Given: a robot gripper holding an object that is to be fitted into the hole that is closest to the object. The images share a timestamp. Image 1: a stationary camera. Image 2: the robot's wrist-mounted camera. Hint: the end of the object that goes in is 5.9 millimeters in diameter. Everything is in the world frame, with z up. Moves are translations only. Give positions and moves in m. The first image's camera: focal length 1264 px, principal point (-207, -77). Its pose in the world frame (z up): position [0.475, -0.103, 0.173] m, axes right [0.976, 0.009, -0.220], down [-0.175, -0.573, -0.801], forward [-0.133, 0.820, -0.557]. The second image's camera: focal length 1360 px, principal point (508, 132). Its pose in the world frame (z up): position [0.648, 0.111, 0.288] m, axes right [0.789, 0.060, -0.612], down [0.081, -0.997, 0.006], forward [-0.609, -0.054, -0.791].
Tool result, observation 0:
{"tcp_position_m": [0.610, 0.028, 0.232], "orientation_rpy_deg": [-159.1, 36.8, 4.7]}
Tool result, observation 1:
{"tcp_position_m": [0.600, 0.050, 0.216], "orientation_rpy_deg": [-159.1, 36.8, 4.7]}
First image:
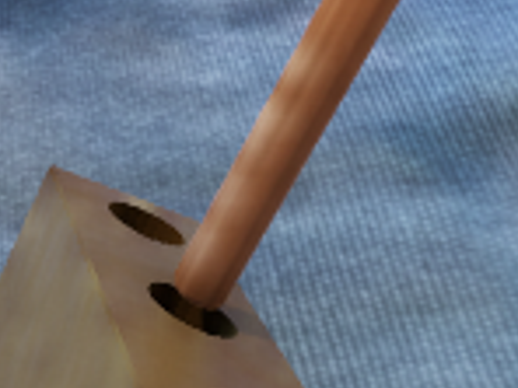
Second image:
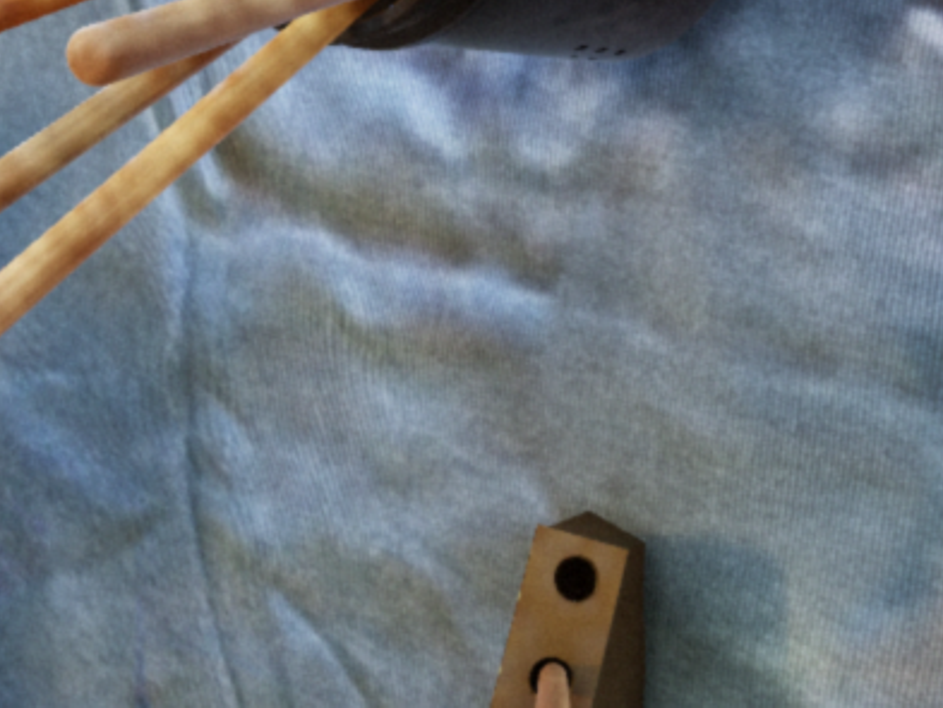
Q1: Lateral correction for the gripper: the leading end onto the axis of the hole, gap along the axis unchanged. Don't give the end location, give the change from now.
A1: [0.000, -0.001, 0.000]
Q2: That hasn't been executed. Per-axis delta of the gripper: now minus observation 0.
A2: [-0.010, 0.022, -0.016]
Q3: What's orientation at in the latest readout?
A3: [-159.1, 36.8, 4.7]
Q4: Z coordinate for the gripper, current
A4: 0.216 m
